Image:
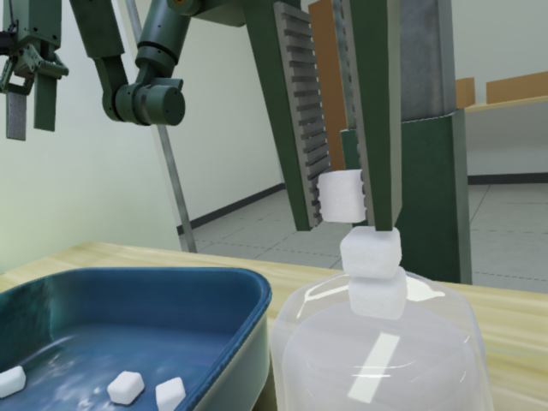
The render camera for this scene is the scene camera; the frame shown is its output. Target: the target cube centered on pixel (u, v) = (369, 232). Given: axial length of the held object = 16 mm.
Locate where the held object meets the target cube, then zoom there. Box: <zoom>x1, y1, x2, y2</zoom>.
<zoom>260, 120, 430, 290</zoom>
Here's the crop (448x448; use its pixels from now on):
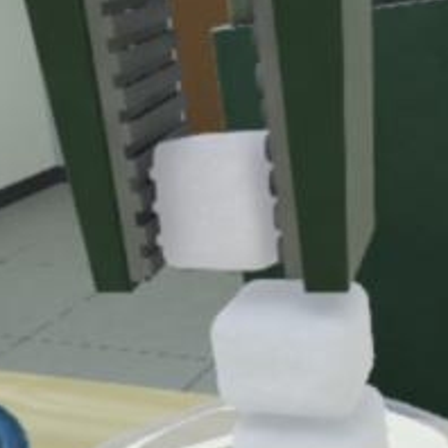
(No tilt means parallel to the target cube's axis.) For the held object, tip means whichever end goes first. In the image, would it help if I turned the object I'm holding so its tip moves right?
Yes
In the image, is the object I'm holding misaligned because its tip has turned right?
No
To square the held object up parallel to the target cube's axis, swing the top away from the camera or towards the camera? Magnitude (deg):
towards, 6°
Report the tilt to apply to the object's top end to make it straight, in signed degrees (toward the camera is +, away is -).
+6°
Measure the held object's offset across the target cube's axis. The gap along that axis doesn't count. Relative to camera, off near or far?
Far
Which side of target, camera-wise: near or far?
Far.
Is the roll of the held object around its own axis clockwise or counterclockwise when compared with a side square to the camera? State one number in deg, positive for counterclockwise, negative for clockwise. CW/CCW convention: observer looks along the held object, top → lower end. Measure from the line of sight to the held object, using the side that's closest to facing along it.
-31
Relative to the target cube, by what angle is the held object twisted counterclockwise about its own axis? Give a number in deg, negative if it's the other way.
-11
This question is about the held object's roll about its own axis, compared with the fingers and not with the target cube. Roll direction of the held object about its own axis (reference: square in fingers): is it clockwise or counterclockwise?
clockwise
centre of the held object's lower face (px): [232, 262]
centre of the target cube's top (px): [287, 295]
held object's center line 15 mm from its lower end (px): [221, 145]
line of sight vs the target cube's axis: 70°
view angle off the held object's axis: 78°
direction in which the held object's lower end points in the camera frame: [0.12, 0.98, 0.14]
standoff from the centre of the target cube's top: 3.4 mm
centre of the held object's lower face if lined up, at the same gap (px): [284, 269]
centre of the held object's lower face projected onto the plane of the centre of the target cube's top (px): [235, 287]
